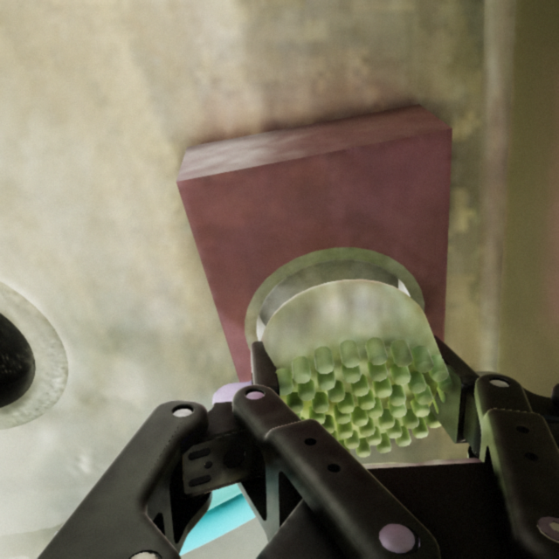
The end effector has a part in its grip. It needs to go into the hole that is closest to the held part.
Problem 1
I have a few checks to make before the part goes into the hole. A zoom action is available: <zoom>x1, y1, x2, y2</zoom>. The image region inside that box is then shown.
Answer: <zoom>140, 170, 450, 480</zoom>
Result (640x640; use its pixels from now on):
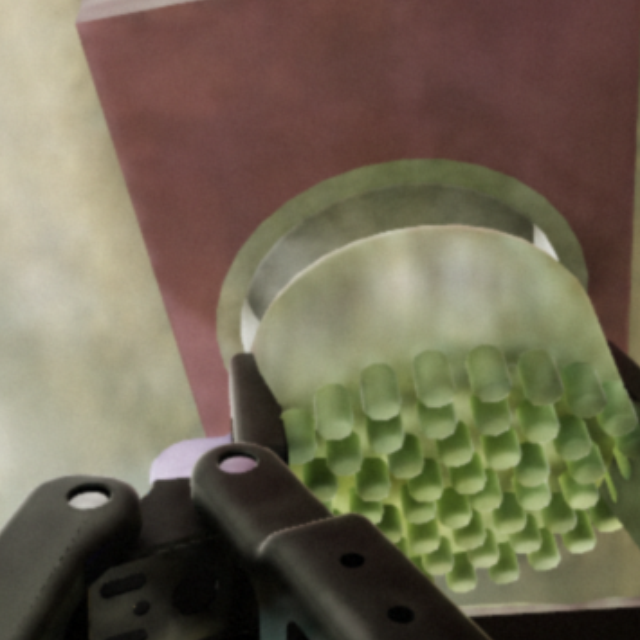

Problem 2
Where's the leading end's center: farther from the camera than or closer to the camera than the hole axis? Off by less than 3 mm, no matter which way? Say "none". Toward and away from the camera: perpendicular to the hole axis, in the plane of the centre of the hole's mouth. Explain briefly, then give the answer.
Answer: Leading end at [416, 334], hole at [403, 321]
Gap along the axis ≈ 10.2 mm
Pushed straight in, it lands at [406, 300]
Its miss has a component of 19.2 px closer to the camera
Scale that way ≈ 4.0 px/mm
Offset = 19.2 / 4.0 = 4.8 mm
Final answer: Closer

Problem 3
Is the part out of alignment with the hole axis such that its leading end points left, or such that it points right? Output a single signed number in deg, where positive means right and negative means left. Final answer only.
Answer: 3

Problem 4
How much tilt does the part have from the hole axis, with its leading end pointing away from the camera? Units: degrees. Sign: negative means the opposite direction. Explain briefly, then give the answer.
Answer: Leading end at [416, 334]
30 mm back along its center line: [447, 480]
If it were straight, that would be at [451, 459]
The difference has a component of 21.8 px farther from the camera
At about 4.27 px/mm, that's 21.8 / 4.27 = 5.1 mm
Its back end leans asin(5.1 / 30) = 10° that way, so its leading end points closer to the camera
Final answer: -10

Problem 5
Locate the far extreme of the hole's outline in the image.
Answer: [432, 430]

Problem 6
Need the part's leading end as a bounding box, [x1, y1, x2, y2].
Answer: [257, 218, 576, 427]

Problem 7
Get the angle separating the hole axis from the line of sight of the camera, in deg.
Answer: 41°

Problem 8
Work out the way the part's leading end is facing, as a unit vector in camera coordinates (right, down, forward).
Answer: [-0.07, -0.69, 0.72]

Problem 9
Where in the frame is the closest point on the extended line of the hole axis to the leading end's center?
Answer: [412, 356]
